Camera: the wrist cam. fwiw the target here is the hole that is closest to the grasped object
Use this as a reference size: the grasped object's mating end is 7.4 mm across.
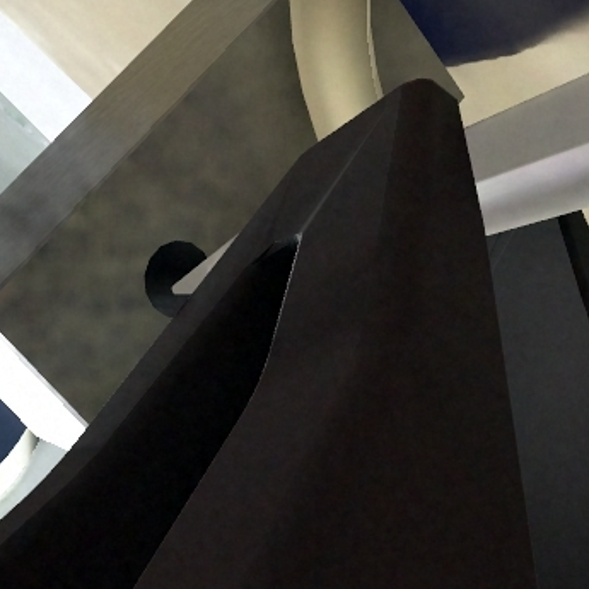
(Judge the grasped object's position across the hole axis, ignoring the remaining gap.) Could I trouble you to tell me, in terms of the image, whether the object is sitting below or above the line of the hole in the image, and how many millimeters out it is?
Below, 1.1 mm
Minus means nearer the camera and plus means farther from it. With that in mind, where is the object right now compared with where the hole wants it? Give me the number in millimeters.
-1.9 mm
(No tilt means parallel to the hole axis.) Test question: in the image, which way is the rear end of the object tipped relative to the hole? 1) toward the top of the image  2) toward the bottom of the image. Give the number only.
1
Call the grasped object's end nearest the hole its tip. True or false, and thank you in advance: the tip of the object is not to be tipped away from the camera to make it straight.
True
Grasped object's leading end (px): [176, 289]
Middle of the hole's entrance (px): [179, 279]
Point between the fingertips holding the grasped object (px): [433, 164]
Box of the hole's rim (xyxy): [144, 240, 212, 318]
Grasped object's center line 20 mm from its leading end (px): [276, 253]
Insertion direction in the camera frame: [-0.44, -0.05, 0.90]
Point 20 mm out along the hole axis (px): [280, 288]
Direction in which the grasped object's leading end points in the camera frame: [-0.42, 0.17, 0.89]
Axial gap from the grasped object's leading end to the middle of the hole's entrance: 2.9 mm
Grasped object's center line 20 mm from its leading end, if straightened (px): [280, 299]
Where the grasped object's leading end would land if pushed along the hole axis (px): [163, 288]
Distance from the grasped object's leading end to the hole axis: 2.2 mm
